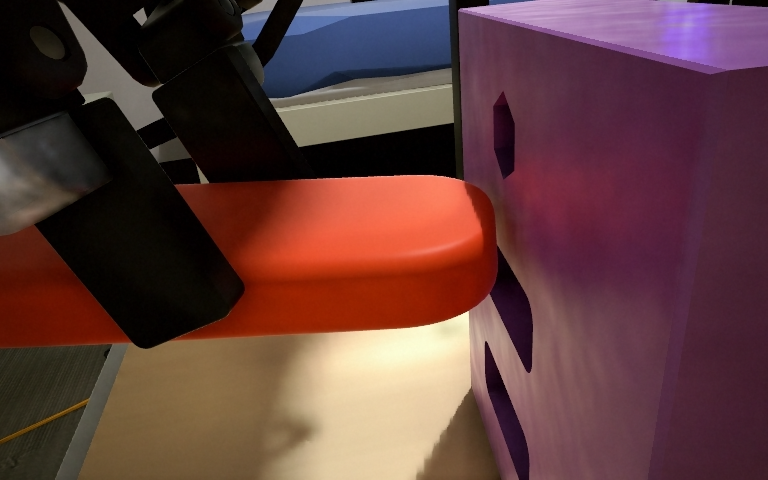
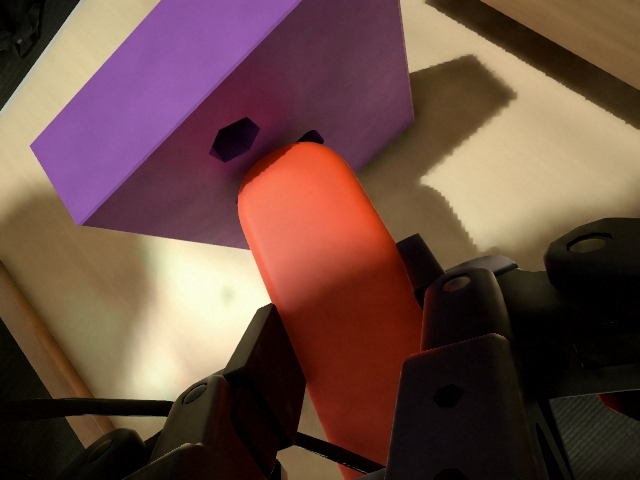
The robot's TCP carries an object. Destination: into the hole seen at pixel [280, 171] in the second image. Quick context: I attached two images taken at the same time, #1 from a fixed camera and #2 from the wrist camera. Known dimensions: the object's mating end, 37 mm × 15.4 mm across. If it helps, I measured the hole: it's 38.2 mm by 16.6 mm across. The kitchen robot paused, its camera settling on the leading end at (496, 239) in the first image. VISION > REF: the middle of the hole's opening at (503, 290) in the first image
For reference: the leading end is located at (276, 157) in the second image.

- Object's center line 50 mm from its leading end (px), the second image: (347, 299)
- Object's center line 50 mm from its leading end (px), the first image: (250, 251)
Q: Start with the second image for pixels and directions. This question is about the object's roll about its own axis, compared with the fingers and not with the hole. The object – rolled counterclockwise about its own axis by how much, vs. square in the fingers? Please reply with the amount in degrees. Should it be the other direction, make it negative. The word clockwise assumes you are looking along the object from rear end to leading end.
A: -3
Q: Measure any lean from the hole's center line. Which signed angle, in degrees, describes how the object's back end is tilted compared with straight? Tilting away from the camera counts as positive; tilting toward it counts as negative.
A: +3°
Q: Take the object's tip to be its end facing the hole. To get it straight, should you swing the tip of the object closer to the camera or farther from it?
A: farther
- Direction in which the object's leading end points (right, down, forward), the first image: [0.98, -0.05, -0.19]
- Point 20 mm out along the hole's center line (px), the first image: (407, 302)
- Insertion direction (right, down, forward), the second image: [-0.61, -0.75, 0.25]
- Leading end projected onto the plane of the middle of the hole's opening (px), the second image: (272, 152)
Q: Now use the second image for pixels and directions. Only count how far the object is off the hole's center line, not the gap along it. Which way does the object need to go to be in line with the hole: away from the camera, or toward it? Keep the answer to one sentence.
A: It needs to go away from the camera.
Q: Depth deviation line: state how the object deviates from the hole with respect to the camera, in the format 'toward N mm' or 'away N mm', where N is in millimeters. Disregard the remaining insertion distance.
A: toward 14.2 mm
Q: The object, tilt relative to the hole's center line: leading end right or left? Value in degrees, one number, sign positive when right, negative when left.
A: 12
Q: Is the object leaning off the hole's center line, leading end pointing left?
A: No
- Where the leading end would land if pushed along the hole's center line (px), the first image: (508, 238)
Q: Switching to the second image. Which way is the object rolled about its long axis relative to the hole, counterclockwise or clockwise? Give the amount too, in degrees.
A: Clockwise, 4°
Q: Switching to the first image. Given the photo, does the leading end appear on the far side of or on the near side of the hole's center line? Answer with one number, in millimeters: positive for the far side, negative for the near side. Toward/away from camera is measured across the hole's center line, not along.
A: -10.1
